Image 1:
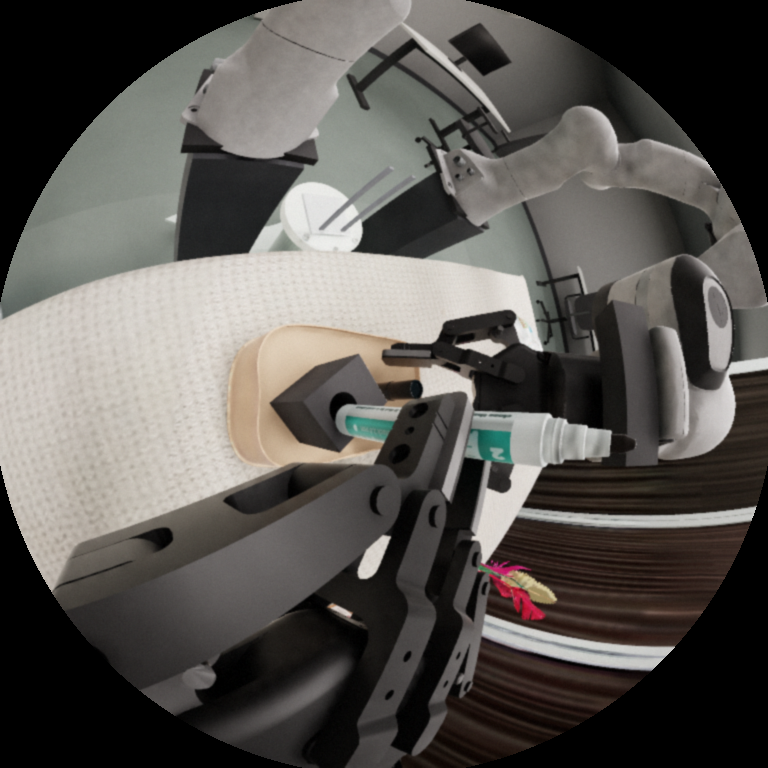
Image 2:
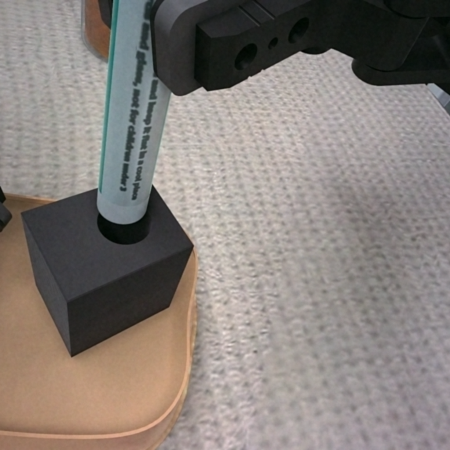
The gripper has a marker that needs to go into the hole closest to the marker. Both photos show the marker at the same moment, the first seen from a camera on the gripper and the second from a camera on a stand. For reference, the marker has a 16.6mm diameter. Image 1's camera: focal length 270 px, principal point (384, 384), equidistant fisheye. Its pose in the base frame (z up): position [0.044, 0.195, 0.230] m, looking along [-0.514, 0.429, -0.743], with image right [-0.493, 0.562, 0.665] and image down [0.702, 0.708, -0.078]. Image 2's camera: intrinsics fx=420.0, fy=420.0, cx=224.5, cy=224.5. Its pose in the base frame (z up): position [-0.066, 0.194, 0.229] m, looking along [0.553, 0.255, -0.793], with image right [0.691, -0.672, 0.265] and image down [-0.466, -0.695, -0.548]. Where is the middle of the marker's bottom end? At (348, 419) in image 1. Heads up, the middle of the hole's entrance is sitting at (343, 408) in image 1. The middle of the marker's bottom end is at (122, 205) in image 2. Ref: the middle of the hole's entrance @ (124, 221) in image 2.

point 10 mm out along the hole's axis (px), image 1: (354, 408)
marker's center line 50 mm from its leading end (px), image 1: (417, 428)
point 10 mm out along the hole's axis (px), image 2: (127, 204)
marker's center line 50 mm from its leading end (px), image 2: (140, 82)
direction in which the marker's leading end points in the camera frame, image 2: [-0.28, 0.59, 0.76]
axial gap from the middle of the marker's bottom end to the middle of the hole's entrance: 0.8 mm
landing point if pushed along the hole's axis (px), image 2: (121, 206)
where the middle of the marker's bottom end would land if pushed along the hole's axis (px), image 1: (347, 419)
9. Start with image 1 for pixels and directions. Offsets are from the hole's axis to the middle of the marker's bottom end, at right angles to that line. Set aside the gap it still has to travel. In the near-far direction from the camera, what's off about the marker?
It's too far from the camera.
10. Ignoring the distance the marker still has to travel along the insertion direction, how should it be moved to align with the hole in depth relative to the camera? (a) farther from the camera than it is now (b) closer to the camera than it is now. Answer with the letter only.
b
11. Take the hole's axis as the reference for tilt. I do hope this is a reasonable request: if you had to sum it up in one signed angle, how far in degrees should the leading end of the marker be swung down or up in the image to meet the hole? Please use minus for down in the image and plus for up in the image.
-3°
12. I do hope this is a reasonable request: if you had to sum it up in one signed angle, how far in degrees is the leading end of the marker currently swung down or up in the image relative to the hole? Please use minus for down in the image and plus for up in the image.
+3°
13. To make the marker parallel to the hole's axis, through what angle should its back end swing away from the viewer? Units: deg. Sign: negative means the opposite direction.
1
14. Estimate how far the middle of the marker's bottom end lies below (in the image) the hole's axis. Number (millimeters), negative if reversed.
5.8
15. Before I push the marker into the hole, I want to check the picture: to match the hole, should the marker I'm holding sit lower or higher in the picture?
higher
